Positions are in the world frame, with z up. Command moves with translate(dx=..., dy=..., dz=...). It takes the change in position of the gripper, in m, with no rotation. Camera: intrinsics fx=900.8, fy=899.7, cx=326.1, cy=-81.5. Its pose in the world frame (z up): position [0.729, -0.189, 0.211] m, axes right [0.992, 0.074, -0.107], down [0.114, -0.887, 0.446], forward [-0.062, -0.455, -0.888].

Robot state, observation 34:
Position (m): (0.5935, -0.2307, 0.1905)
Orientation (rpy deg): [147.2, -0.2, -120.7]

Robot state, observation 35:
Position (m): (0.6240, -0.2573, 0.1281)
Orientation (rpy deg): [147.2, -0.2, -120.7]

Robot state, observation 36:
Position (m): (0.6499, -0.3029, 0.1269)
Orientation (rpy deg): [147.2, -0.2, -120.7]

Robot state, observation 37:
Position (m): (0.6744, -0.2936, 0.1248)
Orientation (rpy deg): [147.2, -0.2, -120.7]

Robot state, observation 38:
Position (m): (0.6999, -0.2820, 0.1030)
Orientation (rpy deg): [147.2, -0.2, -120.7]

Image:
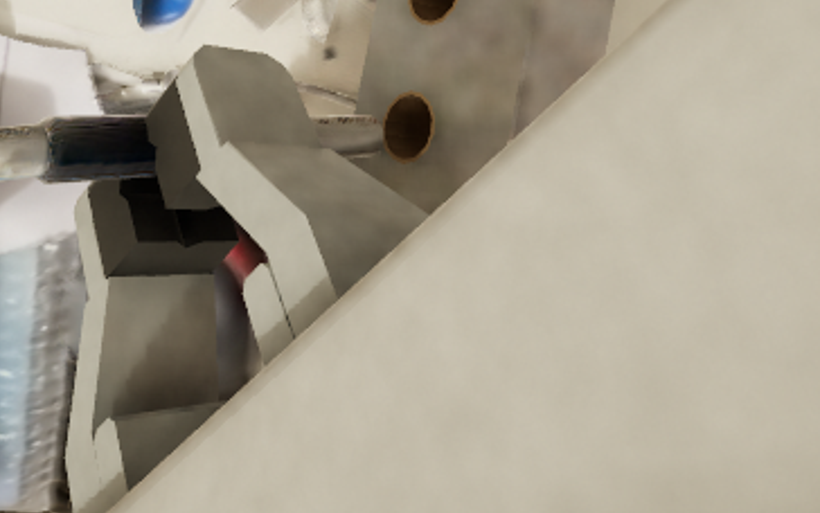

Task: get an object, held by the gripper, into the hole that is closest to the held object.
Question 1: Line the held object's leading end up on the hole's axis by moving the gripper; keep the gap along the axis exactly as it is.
translate(dx=-0.0001, dy=0.0018, dz=-0.0015)
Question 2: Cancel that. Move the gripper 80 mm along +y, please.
translate(dx=0.0000, dy=0.0800, dz=0.0000)
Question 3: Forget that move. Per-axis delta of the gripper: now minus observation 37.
(0.0255, 0.0116, -0.0218)
